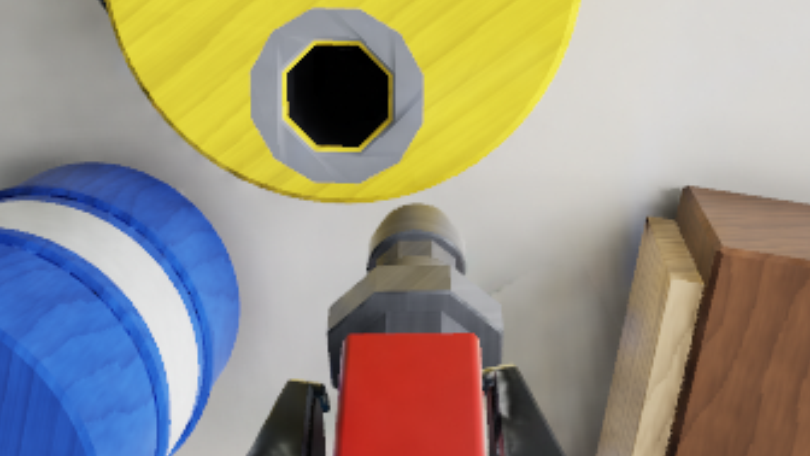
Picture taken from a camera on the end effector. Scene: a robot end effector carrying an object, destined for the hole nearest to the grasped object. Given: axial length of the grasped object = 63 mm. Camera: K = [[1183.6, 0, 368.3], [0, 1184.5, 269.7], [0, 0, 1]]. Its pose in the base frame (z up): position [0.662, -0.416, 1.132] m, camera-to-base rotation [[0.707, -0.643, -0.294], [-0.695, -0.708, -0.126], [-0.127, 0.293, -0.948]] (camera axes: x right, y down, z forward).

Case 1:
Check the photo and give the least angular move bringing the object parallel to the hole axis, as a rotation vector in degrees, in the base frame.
[-17, 11, 0]
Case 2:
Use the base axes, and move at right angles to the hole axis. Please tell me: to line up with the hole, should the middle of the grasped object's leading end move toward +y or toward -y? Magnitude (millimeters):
+y, 19.1 mm
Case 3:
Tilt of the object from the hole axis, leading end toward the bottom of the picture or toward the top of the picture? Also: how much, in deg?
Up, 20 degrees
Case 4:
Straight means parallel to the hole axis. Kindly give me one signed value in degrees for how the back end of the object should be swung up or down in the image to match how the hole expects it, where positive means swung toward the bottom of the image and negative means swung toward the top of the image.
-20°
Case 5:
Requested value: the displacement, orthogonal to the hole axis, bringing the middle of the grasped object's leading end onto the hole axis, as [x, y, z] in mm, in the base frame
[3.7, 19.1, 0.0]
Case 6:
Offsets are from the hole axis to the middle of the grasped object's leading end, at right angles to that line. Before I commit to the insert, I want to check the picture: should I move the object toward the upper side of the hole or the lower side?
Move it toward the upper side in the picture.
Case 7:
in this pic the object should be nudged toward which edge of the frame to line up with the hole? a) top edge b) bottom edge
a
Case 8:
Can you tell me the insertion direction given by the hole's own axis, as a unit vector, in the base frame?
[0.00, 0.00, -1.00]
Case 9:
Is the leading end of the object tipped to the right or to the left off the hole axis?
Left
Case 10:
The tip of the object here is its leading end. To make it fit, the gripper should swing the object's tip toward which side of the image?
Right
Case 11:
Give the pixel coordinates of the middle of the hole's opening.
(336, 97)
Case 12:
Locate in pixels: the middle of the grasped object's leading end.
(416, 233)
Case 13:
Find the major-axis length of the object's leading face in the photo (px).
83 px
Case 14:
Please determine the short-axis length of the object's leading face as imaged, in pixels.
67 px
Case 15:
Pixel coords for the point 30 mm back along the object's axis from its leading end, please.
(414, 398)
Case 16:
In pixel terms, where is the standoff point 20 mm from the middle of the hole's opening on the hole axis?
(308, 126)
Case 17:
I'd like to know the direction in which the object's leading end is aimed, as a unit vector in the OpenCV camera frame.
[0.04, -0.60, 0.80]
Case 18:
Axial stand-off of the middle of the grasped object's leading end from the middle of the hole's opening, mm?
Unclear when looking along the axis: roughly 0 to 14 mm. A side view would help.
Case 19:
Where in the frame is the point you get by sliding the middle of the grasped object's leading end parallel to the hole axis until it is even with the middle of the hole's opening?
(419, 225)
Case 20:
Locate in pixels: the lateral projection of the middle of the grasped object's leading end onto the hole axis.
(331, 103)
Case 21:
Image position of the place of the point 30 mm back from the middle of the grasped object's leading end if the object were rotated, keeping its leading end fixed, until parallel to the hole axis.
(390, 311)
